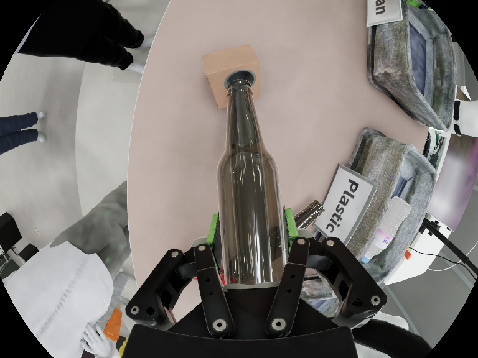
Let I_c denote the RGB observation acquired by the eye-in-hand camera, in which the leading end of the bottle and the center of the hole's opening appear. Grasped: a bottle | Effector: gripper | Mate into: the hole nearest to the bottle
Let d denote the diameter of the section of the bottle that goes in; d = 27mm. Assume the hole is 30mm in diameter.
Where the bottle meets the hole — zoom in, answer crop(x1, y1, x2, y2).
crop(160, 40, 310, 190)
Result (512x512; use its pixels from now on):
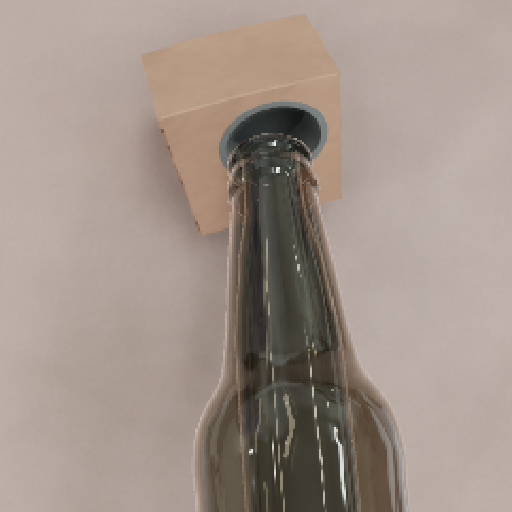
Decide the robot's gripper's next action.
Tilt the bottle's tail end 11.0° to the right, pivoting on its leading end. Move the bottle 3.0 mm to the right and 1.5 mm toward the viewer. Then slide it straight in.
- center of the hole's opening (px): (274, 142)
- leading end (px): (269, 158)
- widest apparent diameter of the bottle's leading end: 83 px
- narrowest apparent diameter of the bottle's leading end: 51 px
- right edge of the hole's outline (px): (320, 126)
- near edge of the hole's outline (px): (261, 110)
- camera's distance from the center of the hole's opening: 19.5 cm
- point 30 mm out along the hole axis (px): (301, 212)
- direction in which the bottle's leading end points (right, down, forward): [-0.08, -0.98, 0.18]
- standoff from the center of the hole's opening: 4.4 mm
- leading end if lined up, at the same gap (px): (277, 151)
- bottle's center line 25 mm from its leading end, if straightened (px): (292, 217)
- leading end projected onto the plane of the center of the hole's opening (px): (266, 148)
